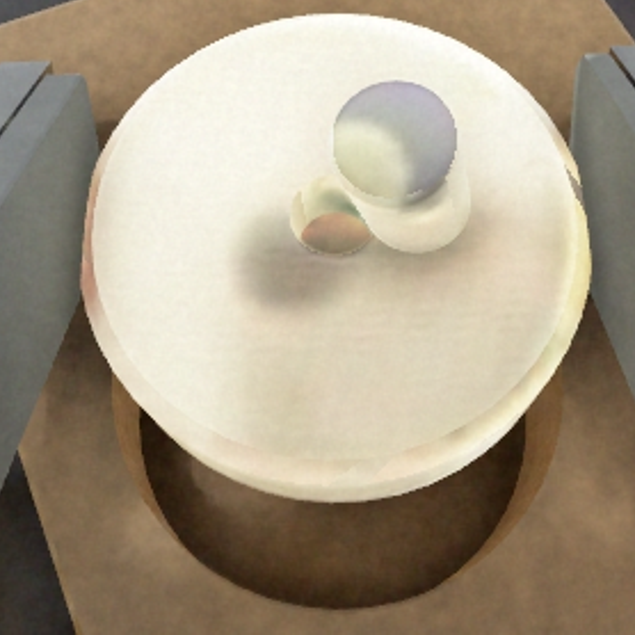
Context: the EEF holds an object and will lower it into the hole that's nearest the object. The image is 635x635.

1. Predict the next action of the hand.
Swing the object's top 3.0° right, pivoting on its lower end. Move the object 1.1 mm right and 6.7 mm closer to the camera. Then push it straight in.

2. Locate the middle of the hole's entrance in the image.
[339, 365]

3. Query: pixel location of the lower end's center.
[337, 271]

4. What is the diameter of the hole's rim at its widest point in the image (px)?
452 px

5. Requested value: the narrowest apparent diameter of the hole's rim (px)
438 px

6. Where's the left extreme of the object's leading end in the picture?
[116, 252]

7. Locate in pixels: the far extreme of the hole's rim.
[359, 168]

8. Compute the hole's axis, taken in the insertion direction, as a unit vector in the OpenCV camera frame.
[-0.04, 0.43, 0.90]

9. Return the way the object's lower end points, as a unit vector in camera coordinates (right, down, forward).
[0.01, 0.41, 0.91]

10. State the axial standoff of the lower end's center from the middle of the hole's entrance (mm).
7.0 mm

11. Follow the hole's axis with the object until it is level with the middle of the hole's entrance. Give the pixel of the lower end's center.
[334, 298]
